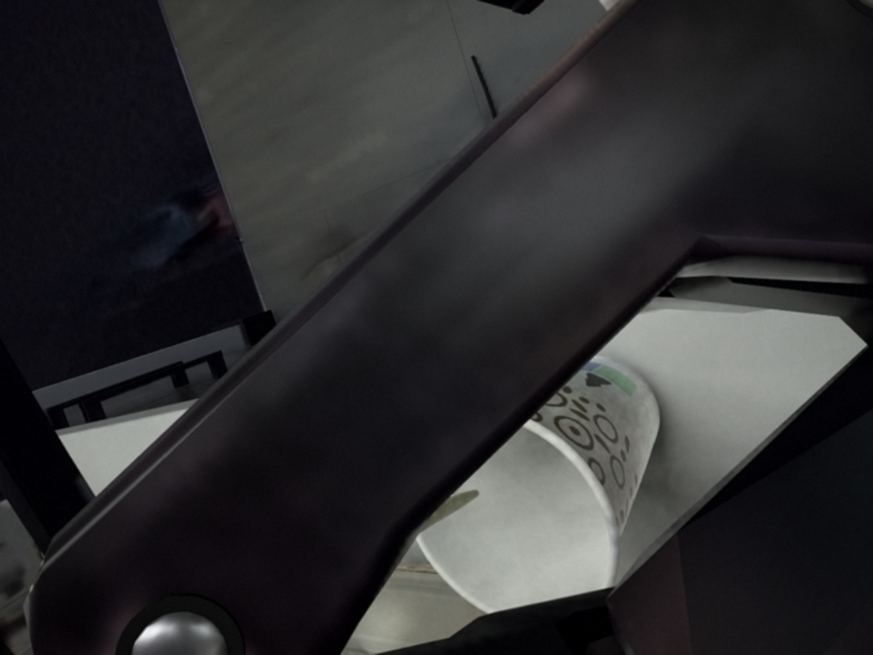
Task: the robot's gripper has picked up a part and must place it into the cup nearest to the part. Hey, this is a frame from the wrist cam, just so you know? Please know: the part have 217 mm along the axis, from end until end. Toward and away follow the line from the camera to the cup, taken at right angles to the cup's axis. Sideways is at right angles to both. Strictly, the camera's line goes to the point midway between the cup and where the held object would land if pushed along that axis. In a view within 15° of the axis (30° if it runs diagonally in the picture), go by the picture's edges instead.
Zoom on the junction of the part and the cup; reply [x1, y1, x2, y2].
[150, 155, 650, 655]
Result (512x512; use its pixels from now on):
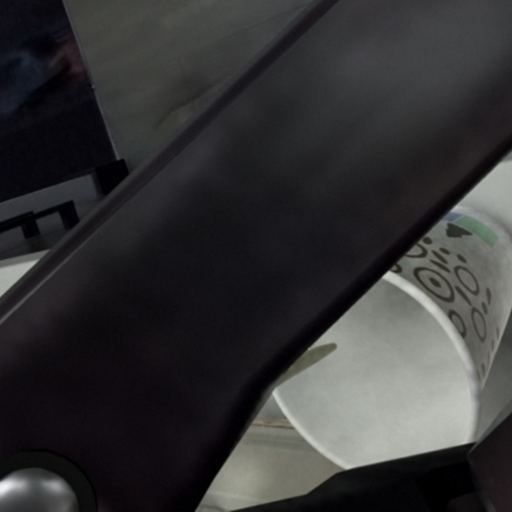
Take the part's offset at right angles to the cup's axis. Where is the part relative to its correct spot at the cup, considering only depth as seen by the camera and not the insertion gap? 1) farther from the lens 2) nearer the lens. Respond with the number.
2
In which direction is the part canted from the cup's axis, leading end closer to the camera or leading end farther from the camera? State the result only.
farther
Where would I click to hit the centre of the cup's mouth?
[358, 375]
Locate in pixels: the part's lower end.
[333, 346]
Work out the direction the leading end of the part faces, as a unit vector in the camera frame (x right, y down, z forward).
[0.30, 0.06, 0.95]
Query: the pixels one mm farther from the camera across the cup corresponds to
2.1
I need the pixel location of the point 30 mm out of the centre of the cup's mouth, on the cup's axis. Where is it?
[317, 420]
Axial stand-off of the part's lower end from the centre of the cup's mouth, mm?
5.2 mm
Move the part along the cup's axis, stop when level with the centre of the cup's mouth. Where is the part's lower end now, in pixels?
[340, 339]
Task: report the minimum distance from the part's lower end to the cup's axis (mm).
14.7
